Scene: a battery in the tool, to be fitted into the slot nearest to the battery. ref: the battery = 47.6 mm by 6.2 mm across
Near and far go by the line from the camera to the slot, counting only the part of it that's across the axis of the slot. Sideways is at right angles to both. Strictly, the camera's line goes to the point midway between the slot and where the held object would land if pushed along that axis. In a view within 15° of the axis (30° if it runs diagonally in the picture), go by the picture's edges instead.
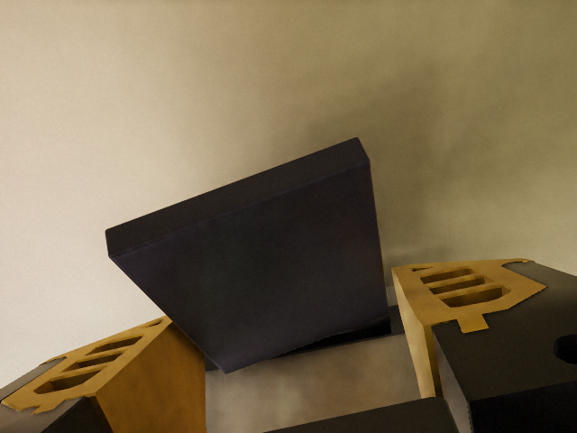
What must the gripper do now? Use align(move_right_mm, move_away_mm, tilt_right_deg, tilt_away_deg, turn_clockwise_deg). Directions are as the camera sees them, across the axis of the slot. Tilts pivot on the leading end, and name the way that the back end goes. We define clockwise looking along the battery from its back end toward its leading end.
align(-0.4, 0.4, -1, 0, 10)
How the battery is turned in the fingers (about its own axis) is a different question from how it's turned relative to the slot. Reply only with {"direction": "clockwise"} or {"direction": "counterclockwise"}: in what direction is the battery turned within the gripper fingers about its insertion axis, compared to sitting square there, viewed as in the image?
{"direction": "counterclockwise"}
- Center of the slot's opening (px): (304, 337)
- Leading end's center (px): (304, 334)
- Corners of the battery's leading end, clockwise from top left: (220, 354), (381, 294), (390, 314), (225, 375)
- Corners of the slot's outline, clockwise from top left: (219, 342), (387, 309), (393, 333), (221, 366)
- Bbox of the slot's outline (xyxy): [219, 309, 393, 366]
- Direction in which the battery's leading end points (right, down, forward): [0.19, 0.51, 0.84]
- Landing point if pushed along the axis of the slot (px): (306, 338)
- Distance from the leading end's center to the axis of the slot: 0.5 mm
